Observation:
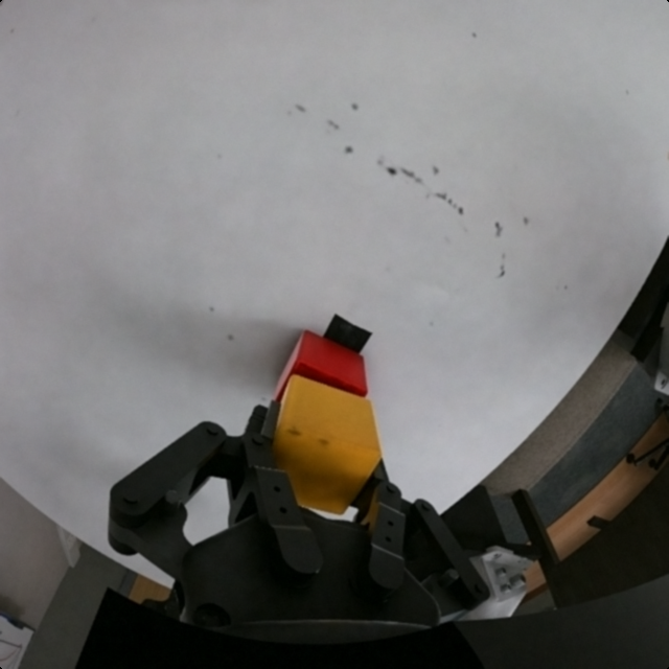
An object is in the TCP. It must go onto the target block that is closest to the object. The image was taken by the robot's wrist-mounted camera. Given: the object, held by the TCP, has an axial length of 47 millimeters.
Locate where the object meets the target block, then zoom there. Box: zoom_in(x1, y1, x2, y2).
zoom_in(170, 330, 380, 540)
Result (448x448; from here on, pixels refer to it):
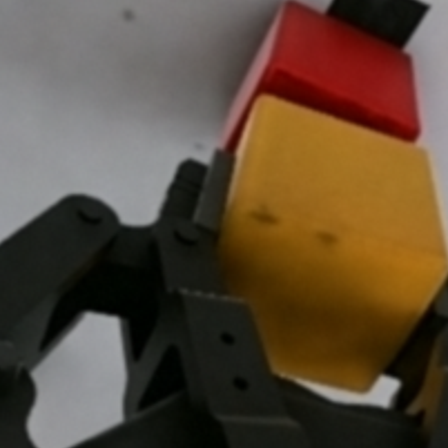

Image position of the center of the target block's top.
(310, 162)

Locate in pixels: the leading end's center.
(315, 189)

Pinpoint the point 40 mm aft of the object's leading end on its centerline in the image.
(309, 291)

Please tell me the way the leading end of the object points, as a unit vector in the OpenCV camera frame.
[-0.01, -0.35, 0.94]

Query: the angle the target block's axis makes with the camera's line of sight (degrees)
36°

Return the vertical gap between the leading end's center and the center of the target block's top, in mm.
11 mm

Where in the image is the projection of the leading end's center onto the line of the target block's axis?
(307, 186)

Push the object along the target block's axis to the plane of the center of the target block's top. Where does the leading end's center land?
(318, 166)

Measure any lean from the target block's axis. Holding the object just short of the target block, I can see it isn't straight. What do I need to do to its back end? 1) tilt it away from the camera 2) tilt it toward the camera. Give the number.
1

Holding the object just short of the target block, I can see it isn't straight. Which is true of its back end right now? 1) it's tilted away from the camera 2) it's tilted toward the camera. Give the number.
2

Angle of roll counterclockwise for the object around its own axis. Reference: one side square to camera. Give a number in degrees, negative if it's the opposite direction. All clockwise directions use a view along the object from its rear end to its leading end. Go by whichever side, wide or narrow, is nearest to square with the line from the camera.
-17

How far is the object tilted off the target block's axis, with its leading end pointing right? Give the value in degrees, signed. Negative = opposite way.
-1

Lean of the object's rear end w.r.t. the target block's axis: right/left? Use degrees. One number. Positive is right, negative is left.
1

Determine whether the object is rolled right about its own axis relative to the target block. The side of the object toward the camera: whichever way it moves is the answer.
No

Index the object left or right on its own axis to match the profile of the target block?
Right

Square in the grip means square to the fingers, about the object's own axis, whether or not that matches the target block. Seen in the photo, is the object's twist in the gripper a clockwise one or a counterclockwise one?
It's a counterclockwise twist.
